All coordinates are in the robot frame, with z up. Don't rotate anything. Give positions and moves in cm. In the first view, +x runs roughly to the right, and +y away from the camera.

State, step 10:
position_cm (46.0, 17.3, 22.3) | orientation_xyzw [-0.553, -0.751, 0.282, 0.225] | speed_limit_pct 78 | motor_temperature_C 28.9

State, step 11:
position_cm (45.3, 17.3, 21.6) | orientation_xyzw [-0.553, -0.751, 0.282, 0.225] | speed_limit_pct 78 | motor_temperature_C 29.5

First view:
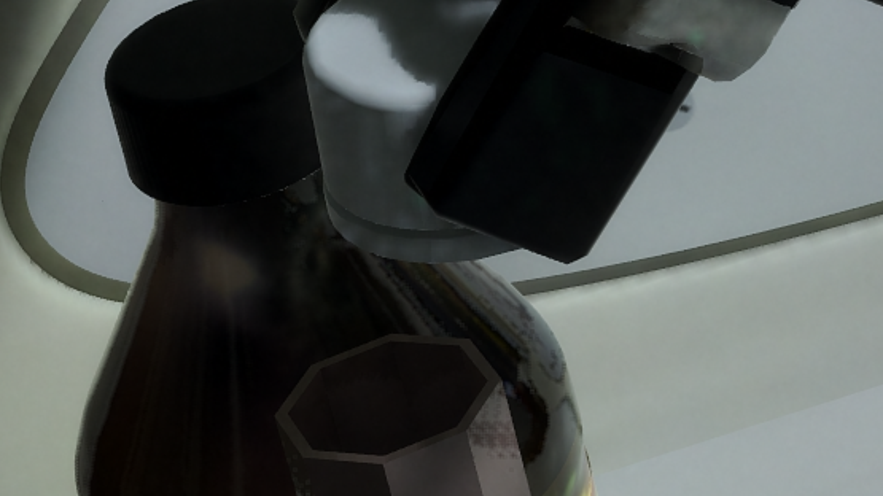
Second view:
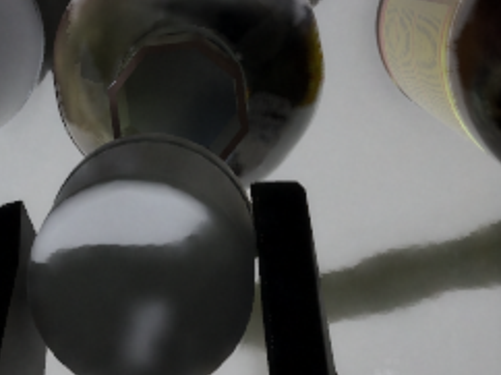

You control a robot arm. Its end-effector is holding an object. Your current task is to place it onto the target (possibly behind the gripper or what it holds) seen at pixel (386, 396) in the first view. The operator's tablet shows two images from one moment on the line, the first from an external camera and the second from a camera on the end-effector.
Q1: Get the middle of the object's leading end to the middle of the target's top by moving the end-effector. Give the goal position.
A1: (43.8, 17.3, 19.1)

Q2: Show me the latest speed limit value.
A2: 78%

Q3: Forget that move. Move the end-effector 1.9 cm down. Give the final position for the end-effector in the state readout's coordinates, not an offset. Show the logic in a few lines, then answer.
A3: Now at (45.3, 17.3, 21.6)
Move by (0.0, 0.0, -1.9)
x: 45.3 + 0.0 = 45.3
y: 17.3 + 0.0 = 17.3
z: 21.6 - 1.9 = 19.7
Answer: (45.3, 17.3, 19.7)

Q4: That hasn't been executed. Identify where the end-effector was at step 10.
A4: (46.0, 17.3, 22.3)
